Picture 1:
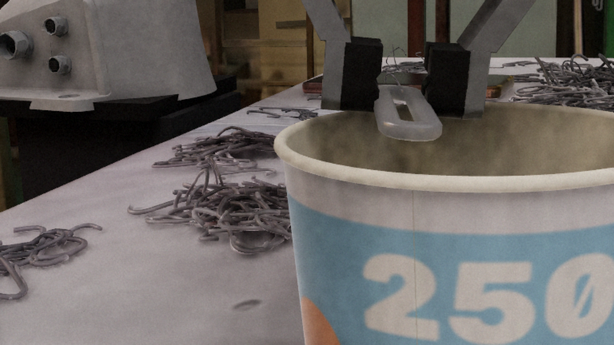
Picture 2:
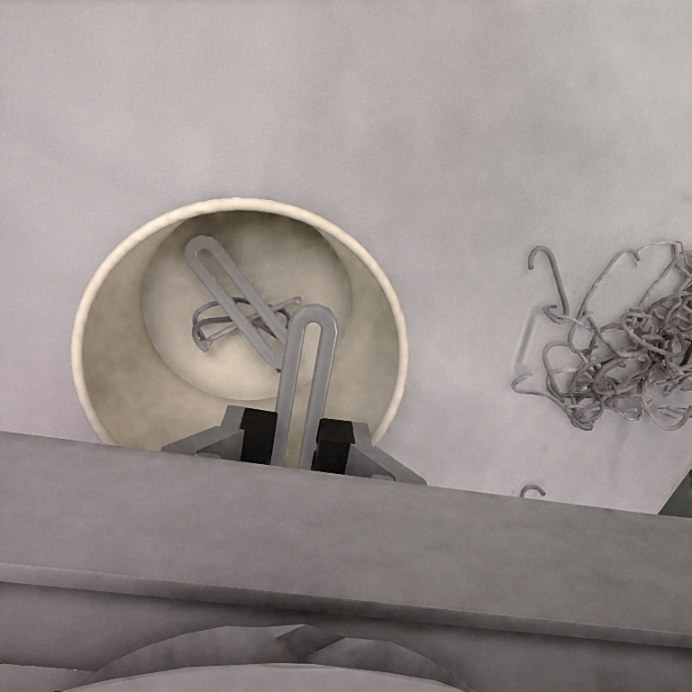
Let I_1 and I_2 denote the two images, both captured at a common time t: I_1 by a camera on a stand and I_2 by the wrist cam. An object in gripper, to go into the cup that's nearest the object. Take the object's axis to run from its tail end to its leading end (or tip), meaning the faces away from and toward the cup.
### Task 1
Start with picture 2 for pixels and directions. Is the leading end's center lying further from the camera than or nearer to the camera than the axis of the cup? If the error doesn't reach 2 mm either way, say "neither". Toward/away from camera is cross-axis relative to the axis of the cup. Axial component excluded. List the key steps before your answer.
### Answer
Picture 2: leading end at (300, 401), cup at (247, 369)
Picture 1: leading end at (402, 117), cup at (472, 132)
Let g be the gap along the axis, d the offset away from picture 2's camera, and s the offset to the right in picture 2
s ≈ 14.5 mm
In picture 2 it looks 8.9 mm out along the axis: 0.38 g + 0.92 d - 0.11 s = 8.9
In picture 1 it looks 3.7 mm out along the axis: 0.98 g + 0.17 d - 0.07 s = 3.7
Solving: g = 3.1 mm, d = 10.1 mm
Answer: further
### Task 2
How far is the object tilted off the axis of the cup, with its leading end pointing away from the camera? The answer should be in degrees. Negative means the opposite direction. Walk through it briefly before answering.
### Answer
If it were straight, the object would be seen about 26° from end-on
It's seen about 24° from end-on
Its tail end leans 26 - 24 = 2° nearer to the camera, so its leading end points further from the camera
Answer: 2
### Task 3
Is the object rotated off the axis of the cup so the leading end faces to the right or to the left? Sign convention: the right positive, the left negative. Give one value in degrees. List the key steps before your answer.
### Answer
Leading end at (300, 401)
10 mm back along its center line: (300, 416)
If it were straight, that would be at (303, 416)
The difference has a component of 3.4 px to the left
At about 3.64 px/mm, that's 3.4 / 3.64 = 0.9 mm
Its tail end leans asin(0.9 / 10) = 5° that way, so its leading end points to the right
Answer: 5
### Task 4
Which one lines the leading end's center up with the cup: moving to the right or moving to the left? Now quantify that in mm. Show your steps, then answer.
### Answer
Leading end at (300, 401), cup at (247, 369)
Gap along the axis ≈ 2.9 mm
Pushed straight in, it lands at (300, 396)
Its miss has a component of 49.9 px to the right
Scale that way ≈ 3.45 px/mm
Offset = 49.9 / 3.45 = 14.5 mm
Answer: left, 14.5 mm
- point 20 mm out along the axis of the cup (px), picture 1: (473, 49)
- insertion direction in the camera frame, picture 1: [0.03, 0.97, 0.23]
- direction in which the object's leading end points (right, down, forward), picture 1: [-0.07, 0.97, 0.24]
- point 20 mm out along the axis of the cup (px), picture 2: (247, 399)
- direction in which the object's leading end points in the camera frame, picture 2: [-0.06, -0.32, 0.95]
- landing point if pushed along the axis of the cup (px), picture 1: (402, 128)
